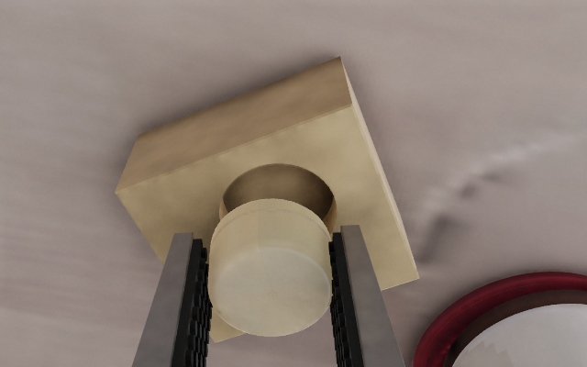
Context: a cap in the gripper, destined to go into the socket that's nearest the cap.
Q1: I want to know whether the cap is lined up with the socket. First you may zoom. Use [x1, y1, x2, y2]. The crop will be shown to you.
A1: [130, 97, 400, 367]
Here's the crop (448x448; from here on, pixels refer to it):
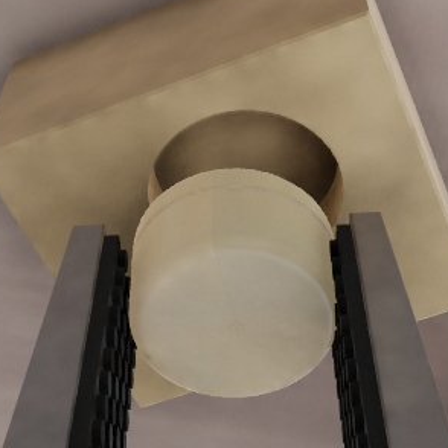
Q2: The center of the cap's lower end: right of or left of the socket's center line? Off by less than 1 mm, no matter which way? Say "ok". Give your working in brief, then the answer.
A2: Leading end at [234, 250], socket at [246, 195]
Gap along the axis ≈ 11.0 mm
Pushed straight in, it lands at [234, 207]
Its miss has a component of 11.2 px left
Scale that way ≈ 6.3 px/mm
Offset = 11.2 / 6.3 = 1.8 mm
Answer: left
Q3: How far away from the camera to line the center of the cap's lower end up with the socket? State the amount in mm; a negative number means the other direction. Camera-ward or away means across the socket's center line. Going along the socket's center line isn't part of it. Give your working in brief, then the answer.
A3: Leading end at [234, 250], socket at [246, 195]
Gap along the axis ≈ 11.0 mm
Pushed straight in, it lands at [234, 207]
Its miss has a component of 12.8 px away from the camera
Scale that way ≈ 5.18 px/mm
Offset = 12.8 / 5.18 = 2.5 mm
Answer: -2.5
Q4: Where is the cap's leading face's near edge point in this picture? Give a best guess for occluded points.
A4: [234, 165]
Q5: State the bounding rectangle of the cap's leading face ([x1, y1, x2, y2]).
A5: [134, 166, 334, 325]
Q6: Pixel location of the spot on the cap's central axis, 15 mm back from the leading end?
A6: [234, 316]
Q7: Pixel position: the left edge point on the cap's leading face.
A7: [133, 250]
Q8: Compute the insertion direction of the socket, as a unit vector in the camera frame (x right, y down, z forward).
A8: [-0.03, -0.52, 0.85]
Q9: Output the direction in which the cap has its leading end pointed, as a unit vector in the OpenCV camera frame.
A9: [-0.03, -0.52, 0.85]
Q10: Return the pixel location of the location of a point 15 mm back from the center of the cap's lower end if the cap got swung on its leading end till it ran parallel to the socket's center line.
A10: [234, 316]
